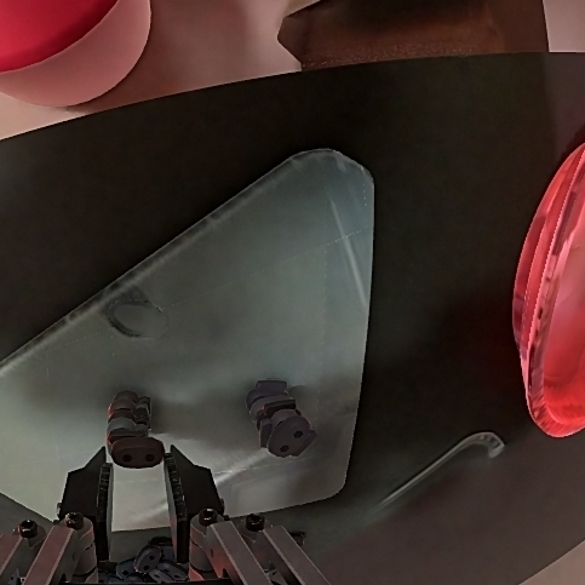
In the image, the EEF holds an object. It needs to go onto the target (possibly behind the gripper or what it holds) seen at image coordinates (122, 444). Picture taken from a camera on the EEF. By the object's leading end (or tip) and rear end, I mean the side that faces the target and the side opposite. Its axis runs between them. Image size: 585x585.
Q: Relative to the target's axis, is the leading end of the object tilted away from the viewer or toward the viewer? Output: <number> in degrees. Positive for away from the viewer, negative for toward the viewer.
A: +1
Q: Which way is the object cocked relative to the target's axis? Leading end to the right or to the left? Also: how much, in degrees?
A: left, 1°
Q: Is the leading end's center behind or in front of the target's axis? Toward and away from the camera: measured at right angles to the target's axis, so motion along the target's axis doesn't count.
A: in front
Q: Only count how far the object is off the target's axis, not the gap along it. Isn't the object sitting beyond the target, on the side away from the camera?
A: No
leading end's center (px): [137, 446]
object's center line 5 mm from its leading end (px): [138, 454]
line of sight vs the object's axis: 41°
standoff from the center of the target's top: 0.0047 m
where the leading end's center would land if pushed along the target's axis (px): [137, 439]
